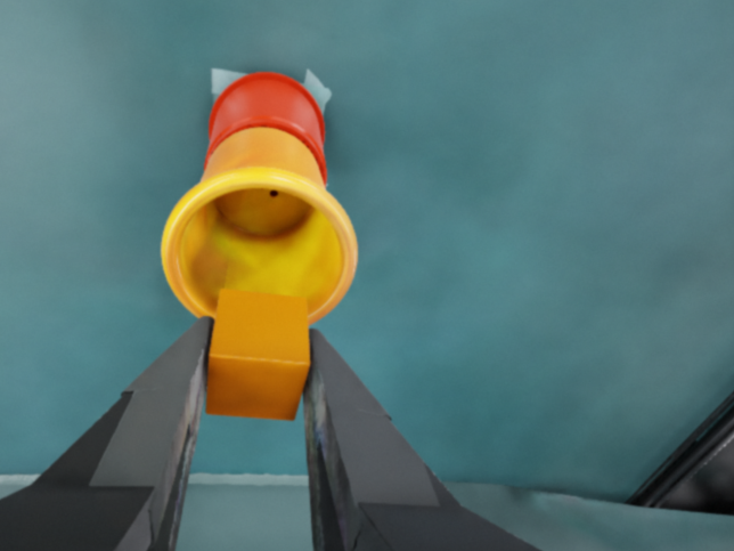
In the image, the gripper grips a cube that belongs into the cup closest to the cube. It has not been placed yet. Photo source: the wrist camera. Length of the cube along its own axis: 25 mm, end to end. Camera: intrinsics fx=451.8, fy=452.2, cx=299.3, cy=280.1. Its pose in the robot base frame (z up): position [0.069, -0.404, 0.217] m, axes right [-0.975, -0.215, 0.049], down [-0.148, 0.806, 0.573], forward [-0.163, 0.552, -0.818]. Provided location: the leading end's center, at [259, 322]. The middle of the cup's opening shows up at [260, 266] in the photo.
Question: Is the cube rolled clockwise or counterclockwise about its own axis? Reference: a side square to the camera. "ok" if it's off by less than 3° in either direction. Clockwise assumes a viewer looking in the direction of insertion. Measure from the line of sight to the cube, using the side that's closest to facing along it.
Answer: clockwise
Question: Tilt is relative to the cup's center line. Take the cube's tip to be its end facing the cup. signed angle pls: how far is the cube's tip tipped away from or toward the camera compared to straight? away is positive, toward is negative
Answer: -5°
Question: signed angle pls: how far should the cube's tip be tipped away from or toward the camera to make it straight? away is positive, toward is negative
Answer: +5°
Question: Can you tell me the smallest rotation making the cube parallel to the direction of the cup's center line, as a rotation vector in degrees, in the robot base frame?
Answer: [5, 0, 0]
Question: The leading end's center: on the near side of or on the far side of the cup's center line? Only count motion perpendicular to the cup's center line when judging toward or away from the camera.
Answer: far side
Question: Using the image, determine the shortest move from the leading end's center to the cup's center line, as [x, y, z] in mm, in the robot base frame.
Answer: [2.1, -12.5, 0.0]
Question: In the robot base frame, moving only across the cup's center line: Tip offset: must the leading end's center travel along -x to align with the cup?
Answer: no
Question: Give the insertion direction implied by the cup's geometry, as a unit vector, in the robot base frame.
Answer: [0.00, 0.00, -1.00]
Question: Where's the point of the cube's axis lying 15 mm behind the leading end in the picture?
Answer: [257, 361]
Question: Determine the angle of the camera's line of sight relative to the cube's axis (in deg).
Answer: 45
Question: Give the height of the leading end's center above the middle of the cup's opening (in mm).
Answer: 11
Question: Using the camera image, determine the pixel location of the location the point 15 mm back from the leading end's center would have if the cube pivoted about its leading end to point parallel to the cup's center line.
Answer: [258, 358]
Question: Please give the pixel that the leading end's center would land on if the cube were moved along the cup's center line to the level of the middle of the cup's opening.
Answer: [260, 300]
